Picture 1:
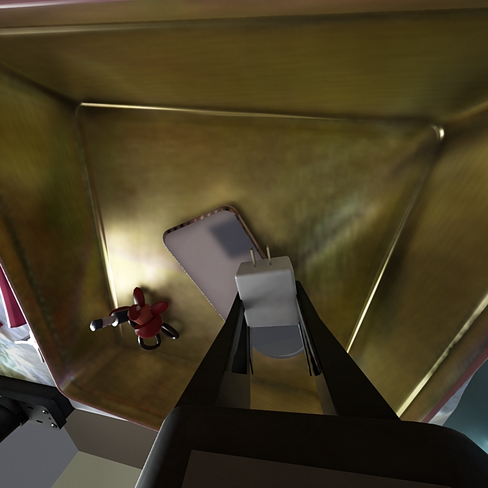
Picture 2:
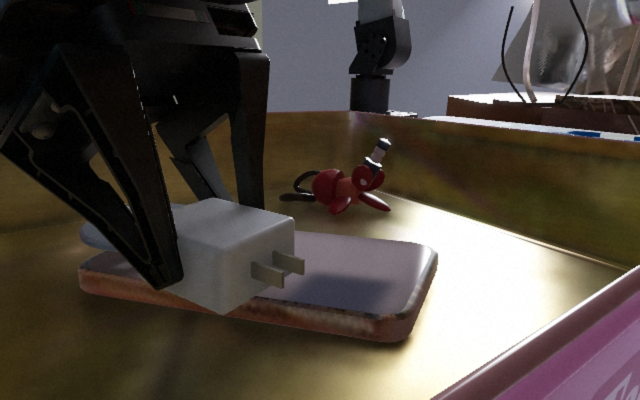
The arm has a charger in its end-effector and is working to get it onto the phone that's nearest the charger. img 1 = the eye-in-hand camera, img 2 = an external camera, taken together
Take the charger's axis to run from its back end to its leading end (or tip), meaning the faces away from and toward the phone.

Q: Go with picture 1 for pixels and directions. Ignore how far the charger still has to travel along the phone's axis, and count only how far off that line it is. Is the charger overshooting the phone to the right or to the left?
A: right
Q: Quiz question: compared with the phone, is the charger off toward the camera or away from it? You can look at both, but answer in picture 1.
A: Toward it
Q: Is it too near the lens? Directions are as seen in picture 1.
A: Yes
